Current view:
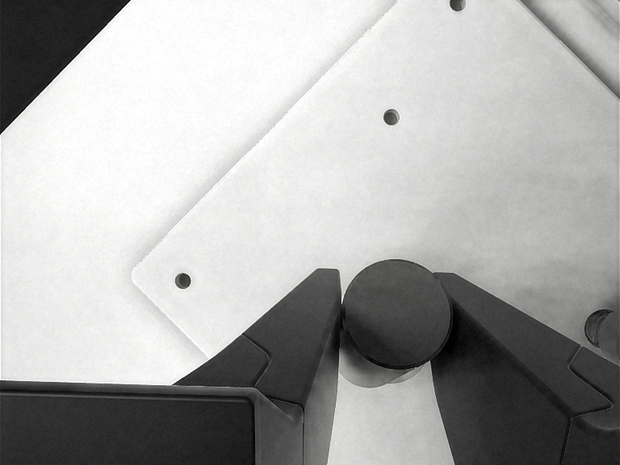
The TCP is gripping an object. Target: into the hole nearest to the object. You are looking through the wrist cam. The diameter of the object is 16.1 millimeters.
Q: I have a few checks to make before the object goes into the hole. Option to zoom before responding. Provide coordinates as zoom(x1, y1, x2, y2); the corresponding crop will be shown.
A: zoom(270, 165, 570, 465)
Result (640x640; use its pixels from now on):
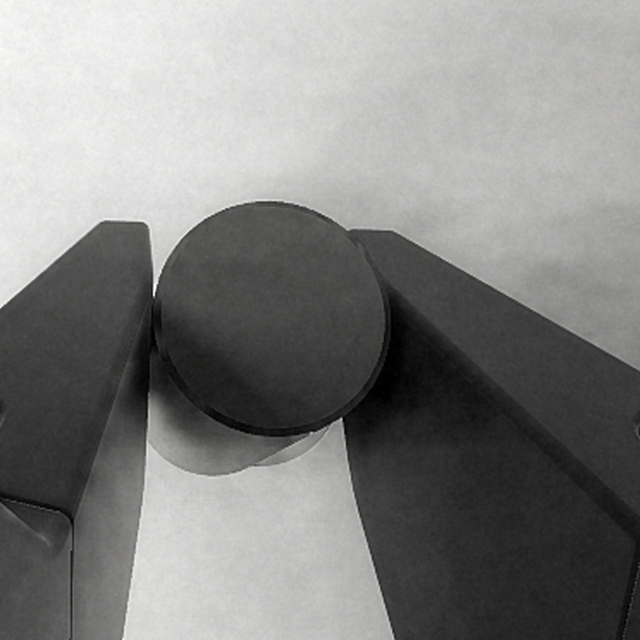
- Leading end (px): (210, 395)
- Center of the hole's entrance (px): (260, 387)
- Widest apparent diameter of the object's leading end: 160 px
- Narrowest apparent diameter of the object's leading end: 155 px
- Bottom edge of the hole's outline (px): (260, 466)
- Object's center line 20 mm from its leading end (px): (230, 370)
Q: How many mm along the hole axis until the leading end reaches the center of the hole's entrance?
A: Can't tell exactly when looking along the axis: roughly 0 to 16 mm. A side view would settle it.
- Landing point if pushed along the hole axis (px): (204, 379)
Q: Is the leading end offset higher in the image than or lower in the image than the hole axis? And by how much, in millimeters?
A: 0.8 mm higher
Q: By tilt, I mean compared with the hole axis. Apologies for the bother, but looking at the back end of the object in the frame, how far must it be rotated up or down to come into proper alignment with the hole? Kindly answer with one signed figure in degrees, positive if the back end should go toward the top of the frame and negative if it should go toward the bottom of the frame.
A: -17.9°
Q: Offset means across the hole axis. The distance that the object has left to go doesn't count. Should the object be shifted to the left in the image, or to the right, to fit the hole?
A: It should be shifted to the right.
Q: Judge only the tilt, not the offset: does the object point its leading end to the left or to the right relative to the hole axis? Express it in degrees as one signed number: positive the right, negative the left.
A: -0.8
